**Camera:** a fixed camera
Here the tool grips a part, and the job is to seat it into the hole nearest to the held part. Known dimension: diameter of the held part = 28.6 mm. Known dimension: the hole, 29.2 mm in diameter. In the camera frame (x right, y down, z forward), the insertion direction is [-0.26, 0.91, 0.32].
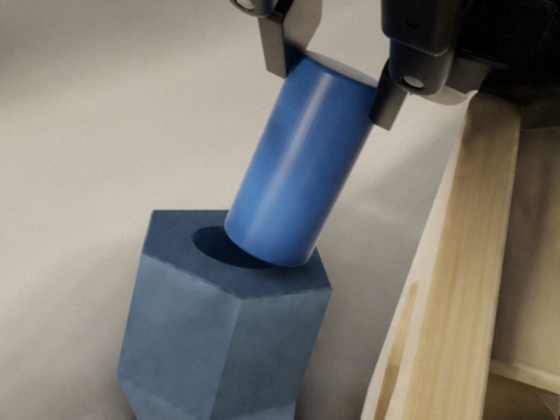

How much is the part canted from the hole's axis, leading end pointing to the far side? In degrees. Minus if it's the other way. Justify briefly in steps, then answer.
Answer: Leading end at (265, 241)
50 mm back along its center line: (333, 94)
If it were straight, that would be at (309, 85)
The difference has a component of 0.8 px to the near side
At about 0.48 px/mm, that's 0.8 / 0.48 = 1.7 mm
Its back end leans asin(1.7 / 50) = 2° that way, so its leading end points to the far side
Answer: +2
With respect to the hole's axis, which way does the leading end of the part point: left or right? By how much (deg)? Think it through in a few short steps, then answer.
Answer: Leading end at (265, 241)
50 mm back along its center line: (333, 94)
If it were straight, that would be at (309, 85)
The difference has a component of 24.8 px right
At about 3.52 px/mm, that's 24.8 / 3.52 = 7.0 mm
Its back end leans asin(7.0 / 50) = 8° that way, so its leading end points left
Answer: Left, 8 deg
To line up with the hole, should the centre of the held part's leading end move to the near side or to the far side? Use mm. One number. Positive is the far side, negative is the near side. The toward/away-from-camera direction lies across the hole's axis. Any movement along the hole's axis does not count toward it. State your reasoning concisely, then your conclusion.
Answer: Leading end at (265, 241), hole at (238, 246)
Gap along the axis ≈ 4.2 mm
Pushed straight in, it lands at (262, 253)
Its miss has a component of 0.7 px to the near side
Scale that way ≈ 1.26 px/mm
Offset = 0.7 / 1.26 = 0.6 mm
Answer: +0.6
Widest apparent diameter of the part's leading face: 92 px
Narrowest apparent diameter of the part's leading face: 37 px
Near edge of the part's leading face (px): (261, 261)
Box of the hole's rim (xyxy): [192, 226, 282, 269]
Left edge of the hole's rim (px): (192, 234)
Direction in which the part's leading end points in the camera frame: [-0.39, 0.85, 0.35]
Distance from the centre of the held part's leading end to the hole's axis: 8.1 mm
